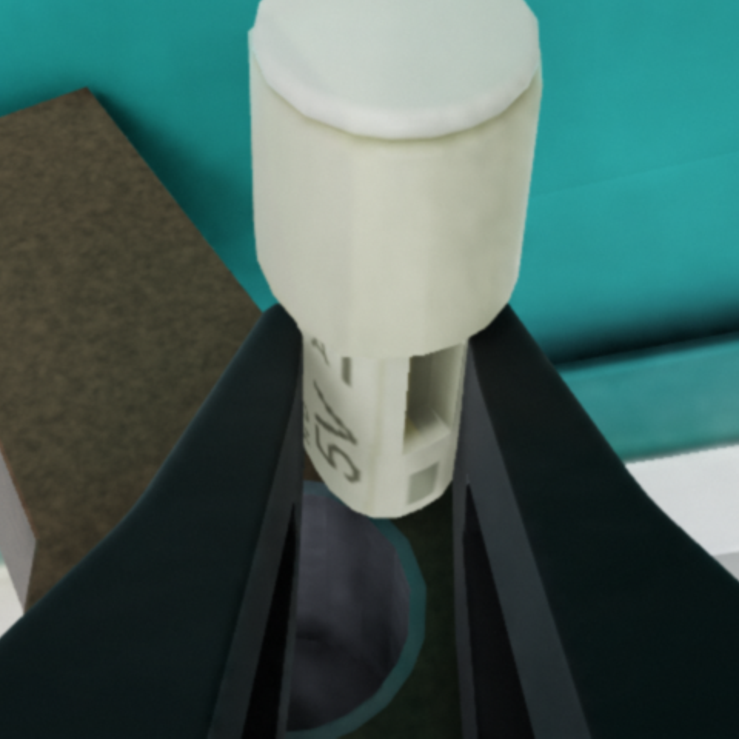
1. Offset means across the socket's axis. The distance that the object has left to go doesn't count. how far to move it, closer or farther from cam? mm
closer, 1 mm
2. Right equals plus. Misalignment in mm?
8 mm
